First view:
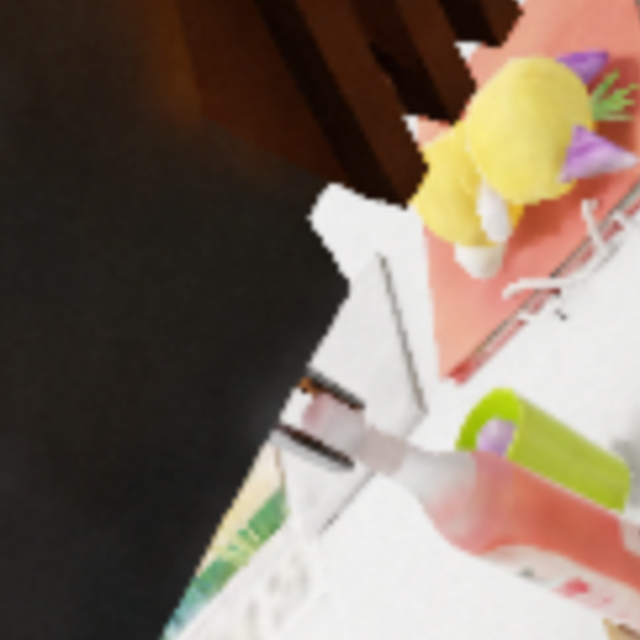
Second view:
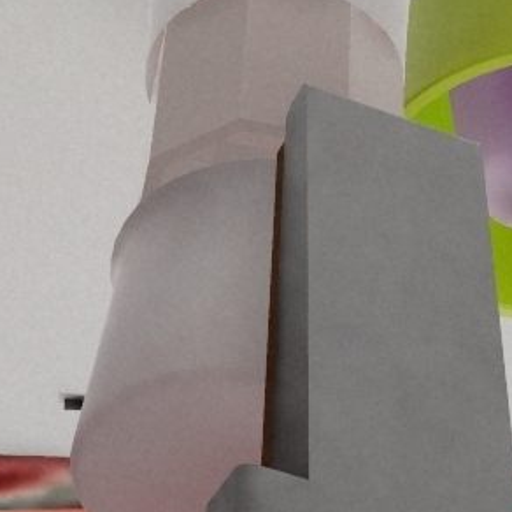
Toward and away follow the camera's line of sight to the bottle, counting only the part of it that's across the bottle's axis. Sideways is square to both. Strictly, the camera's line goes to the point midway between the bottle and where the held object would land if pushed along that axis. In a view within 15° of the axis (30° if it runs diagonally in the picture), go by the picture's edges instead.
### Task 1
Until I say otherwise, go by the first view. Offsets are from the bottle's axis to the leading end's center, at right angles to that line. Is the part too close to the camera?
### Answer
No.
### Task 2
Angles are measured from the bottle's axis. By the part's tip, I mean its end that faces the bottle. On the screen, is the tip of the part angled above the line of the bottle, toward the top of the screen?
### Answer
No
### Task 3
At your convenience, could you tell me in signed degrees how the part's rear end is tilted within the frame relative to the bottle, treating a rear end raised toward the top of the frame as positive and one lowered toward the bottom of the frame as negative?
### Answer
+2°
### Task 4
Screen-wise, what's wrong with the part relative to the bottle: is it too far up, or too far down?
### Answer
It's too far down on the screen.
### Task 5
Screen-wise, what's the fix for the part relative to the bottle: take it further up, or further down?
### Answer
Take it further up on the screen.
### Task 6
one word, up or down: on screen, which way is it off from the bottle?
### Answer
down
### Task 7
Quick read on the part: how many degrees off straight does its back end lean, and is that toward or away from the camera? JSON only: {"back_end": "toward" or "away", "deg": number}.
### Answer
{"back_end": "toward", "deg": 5}
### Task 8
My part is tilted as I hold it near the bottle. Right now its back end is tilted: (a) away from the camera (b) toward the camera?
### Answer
b
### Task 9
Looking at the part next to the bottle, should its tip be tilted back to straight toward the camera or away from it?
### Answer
Its tip should be tilted back toward the camera.
